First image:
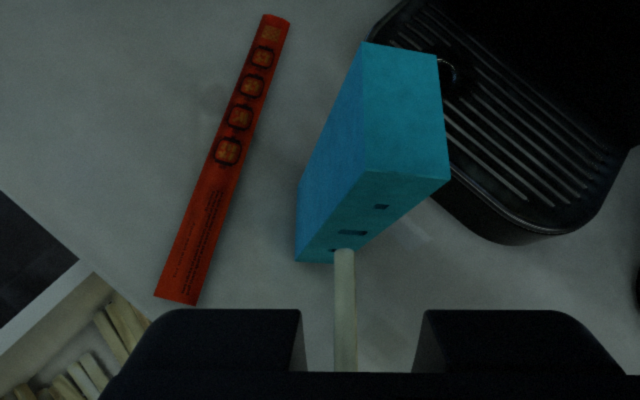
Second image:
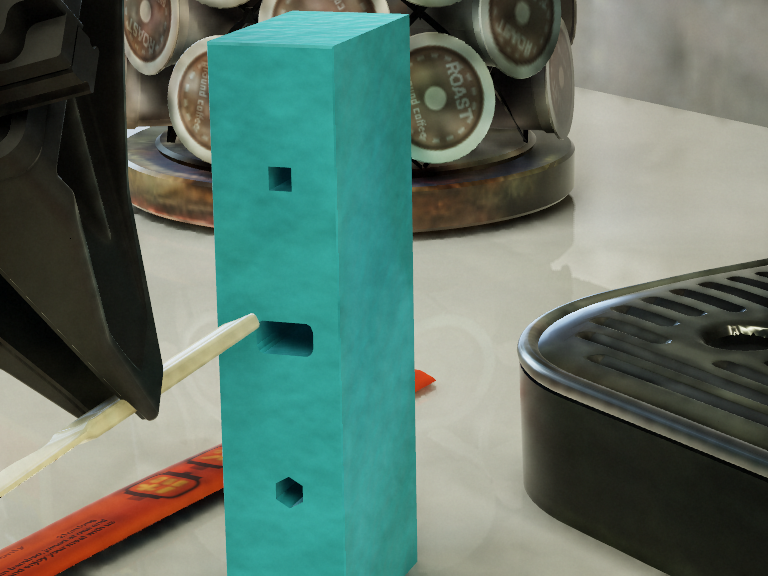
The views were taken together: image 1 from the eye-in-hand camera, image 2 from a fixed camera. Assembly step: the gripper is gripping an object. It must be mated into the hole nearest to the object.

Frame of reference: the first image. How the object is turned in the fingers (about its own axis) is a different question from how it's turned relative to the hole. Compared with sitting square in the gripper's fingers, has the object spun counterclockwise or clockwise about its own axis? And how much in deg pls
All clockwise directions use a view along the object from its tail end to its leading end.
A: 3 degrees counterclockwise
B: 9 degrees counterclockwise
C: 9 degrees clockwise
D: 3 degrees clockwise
B
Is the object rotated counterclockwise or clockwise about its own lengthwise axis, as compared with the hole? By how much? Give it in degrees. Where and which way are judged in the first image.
24 degrees counterclockwise
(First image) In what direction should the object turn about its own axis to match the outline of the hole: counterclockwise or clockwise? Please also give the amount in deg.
24 degrees clockwise
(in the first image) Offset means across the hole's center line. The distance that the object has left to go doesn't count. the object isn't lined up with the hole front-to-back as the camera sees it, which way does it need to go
back, away from the camera
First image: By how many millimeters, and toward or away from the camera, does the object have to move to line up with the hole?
7 mm away from the camera.
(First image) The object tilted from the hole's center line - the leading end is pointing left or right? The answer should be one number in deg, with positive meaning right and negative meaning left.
0
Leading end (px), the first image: [344, 248]
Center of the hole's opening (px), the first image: [352, 232]
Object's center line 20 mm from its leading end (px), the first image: [345, 295]
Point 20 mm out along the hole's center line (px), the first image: [353, 275]
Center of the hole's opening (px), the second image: [284, 338]
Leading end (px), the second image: [243, 324]
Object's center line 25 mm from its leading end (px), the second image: [196, 355]
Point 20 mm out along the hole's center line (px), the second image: [249, 363]
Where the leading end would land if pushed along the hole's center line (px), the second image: [259, 313]
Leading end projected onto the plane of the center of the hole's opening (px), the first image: [344, 228]
